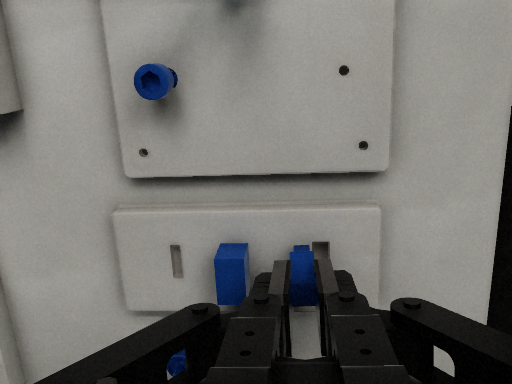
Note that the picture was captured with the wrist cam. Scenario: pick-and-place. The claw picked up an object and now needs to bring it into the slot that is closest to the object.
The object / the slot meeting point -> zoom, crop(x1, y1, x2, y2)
crop(250, 210, 350, 310)
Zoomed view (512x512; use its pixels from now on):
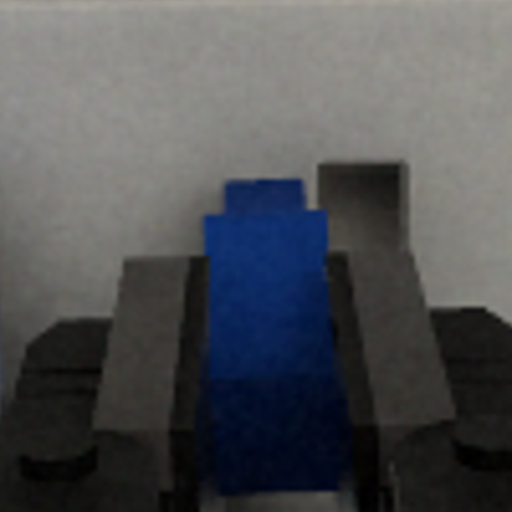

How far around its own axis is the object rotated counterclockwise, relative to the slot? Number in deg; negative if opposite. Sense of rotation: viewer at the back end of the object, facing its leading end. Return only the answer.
1

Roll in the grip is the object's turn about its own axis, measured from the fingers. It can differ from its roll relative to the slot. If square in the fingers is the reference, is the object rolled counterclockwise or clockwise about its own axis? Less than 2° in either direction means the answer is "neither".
neither

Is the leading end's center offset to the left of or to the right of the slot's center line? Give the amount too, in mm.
8.1 mm left
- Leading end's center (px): (269, 280)
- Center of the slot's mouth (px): (365, 268)
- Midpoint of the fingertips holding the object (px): (274, 407)
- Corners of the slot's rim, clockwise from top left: (317, 165), (406, 162), (412, 368), (325, 370)
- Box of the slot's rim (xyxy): [317, 162, 412, 370]
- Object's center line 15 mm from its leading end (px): (273, 365)
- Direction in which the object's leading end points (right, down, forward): [0.08, -0.29, 0.95]
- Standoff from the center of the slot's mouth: 2.6 mm
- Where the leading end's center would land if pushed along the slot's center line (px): (269, 266)
